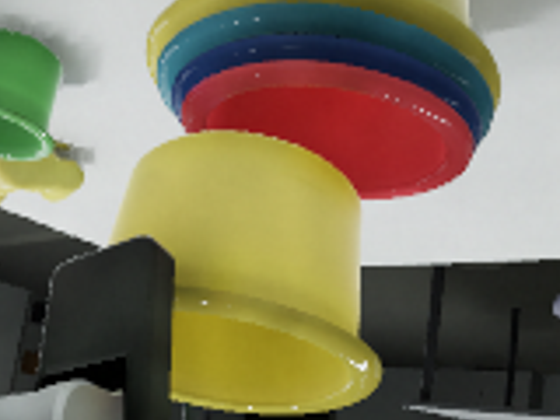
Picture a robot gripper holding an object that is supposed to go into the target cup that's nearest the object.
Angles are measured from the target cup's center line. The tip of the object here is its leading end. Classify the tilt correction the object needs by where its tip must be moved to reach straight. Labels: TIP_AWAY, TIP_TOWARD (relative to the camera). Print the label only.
TIP_TOWARD

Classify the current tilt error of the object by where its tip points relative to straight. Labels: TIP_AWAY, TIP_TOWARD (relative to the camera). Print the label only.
TIP_AWAY

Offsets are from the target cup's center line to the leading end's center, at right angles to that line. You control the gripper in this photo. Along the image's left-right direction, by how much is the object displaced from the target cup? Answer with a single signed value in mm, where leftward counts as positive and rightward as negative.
+16.2 mm
